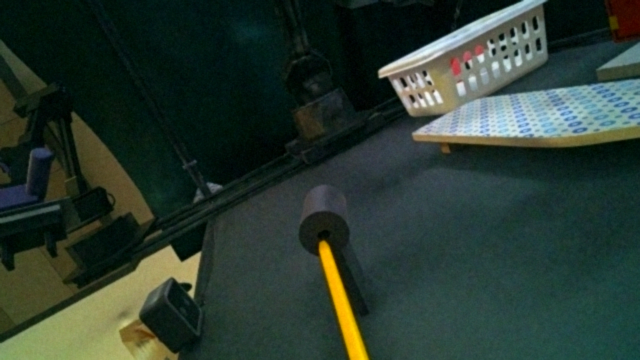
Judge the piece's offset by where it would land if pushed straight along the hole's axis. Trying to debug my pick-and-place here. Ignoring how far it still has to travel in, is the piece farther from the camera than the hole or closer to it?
Farther
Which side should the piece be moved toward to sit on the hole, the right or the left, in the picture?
right
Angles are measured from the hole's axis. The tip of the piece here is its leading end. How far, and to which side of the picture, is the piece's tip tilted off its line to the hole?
9.9° to the left
